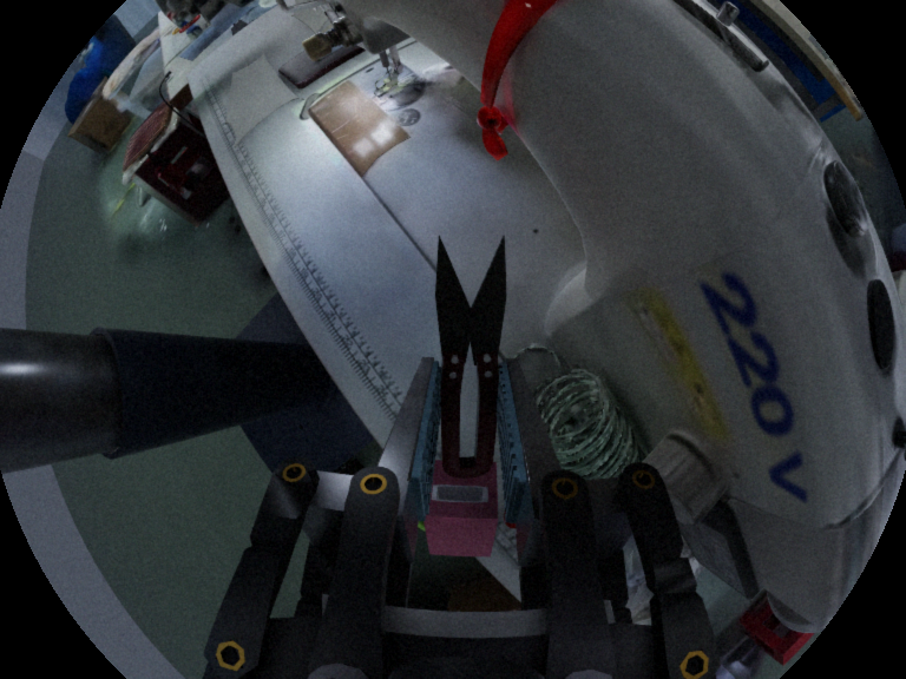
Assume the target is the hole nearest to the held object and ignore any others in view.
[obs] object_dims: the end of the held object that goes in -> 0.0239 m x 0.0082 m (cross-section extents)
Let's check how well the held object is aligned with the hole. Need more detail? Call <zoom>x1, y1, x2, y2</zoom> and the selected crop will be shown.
<zoom>350, 280, 620, 550</zoom>
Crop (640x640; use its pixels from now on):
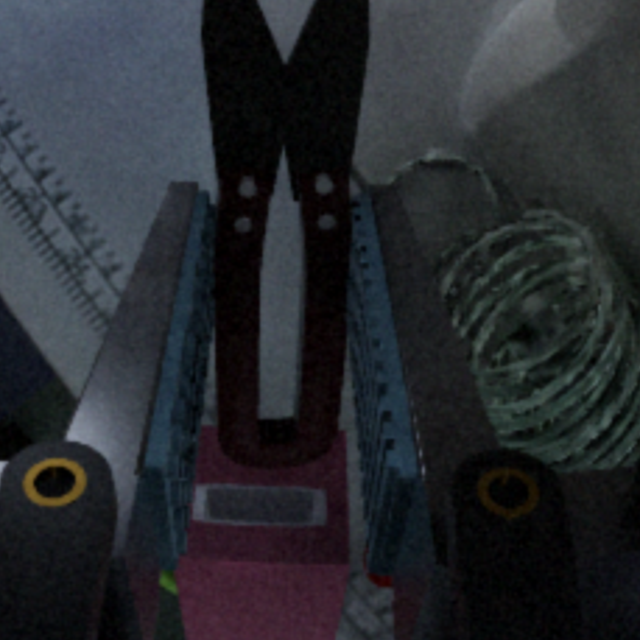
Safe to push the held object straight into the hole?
No. Swing the held object's back end 4° toward the viewer, pivoting on its leading end. Roll it 7° clockwise, as seen from its back end. Shift the held object 0.33 cm to the left. Then guide it straight in.
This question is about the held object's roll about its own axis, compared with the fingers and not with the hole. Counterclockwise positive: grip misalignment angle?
+6°
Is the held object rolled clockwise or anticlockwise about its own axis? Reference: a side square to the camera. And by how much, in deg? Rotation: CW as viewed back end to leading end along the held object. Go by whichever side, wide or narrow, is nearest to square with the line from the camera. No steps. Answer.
anticlockwise, 6°
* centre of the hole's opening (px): [259, 505]
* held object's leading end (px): [275, 455]
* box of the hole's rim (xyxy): [203, 486, 314, 523]
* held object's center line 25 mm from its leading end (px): [278, 369]
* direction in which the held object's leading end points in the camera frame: [0.00, 0.91, 0.42]
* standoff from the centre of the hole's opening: 1.97 cm
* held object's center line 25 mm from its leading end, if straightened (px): [277, 376]
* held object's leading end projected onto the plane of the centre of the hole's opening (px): [274, 506]
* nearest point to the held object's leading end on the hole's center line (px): [260, 455]
